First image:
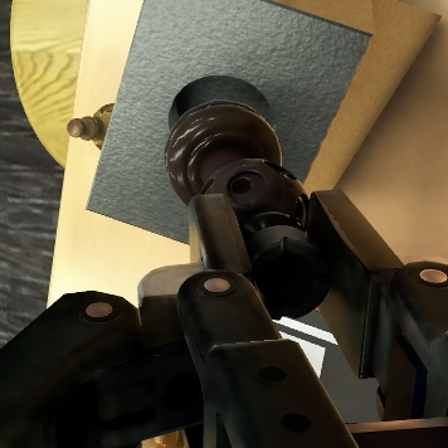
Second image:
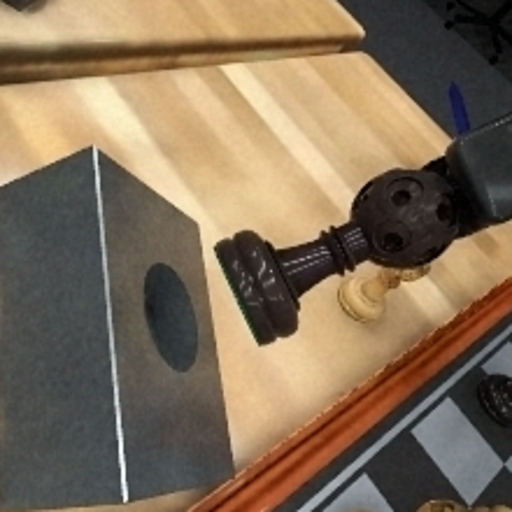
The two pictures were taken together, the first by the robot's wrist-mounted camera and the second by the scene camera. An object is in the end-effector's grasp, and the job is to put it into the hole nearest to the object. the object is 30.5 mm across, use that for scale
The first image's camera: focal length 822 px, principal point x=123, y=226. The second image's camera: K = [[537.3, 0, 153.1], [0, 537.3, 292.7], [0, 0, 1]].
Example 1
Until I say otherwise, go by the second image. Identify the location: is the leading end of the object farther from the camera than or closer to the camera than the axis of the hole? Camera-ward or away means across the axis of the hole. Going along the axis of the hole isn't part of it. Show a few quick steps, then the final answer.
The second image: leading end at x=236, y=296, hole at x=172, y=316
The first image: leading end at x=218, y=152, hole at x=221, y=124
Let g be the gap along the axis, d the offset away from the second image's camera, and s the offset downward in the second image
s ≈ -1.2 mm
In the second image it looks 17.5 mm out along the axis: 0.9 g + 0.43 d = 17.5
In the first image it looks 1.3 mm across the axis (right is positive): 0.98 d + 0.21 s = 1.3
Solving: g = 18.7 mm, d = 1.6 mm
So: Farther
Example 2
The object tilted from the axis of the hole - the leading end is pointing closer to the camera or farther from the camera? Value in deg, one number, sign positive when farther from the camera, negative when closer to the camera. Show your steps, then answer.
If it were straight, the object would be seen about 72° from end-on
It's seen about 88° from end-on
Its back end leans 88 - 72 = 16° farther from the camera, so its leading end points closer to the camera
So: -16
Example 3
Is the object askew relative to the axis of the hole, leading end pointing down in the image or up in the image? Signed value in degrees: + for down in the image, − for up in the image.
10
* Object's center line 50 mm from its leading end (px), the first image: x=256, y=224
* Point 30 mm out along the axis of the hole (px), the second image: x=277, y=290
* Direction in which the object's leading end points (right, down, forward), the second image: [-0.89, 0.42, 0.17]
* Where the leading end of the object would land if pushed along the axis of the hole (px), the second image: x=174, y=311
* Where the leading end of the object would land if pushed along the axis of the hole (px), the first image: x=226, y=121
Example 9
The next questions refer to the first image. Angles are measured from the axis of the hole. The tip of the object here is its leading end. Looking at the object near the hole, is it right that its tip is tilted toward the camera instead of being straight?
No
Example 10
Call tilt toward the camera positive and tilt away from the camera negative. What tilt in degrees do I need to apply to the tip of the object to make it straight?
+14°
